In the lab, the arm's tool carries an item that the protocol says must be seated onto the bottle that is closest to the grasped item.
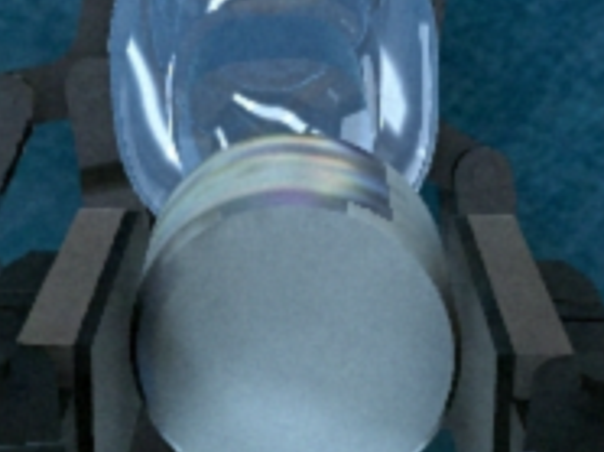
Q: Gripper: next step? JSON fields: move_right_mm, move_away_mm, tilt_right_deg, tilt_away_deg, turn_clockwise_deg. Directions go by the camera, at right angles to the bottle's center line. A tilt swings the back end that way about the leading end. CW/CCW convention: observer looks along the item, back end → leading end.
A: {"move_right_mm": -1.8, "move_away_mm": -3.7, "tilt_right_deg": 1, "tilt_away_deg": 0, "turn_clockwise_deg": 0}
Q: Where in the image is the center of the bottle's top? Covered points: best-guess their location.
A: (276, 154)
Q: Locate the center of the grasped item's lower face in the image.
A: (295, 276)
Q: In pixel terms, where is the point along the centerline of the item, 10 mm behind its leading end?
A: (295, 318)
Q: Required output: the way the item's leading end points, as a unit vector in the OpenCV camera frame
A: [0.04, -0.27, 0.96]
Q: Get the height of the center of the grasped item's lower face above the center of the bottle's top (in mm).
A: 28.4
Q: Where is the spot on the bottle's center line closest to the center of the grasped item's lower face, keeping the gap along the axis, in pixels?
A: (278, 246)
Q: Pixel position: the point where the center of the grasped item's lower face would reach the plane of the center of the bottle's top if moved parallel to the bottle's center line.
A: (290, 180)
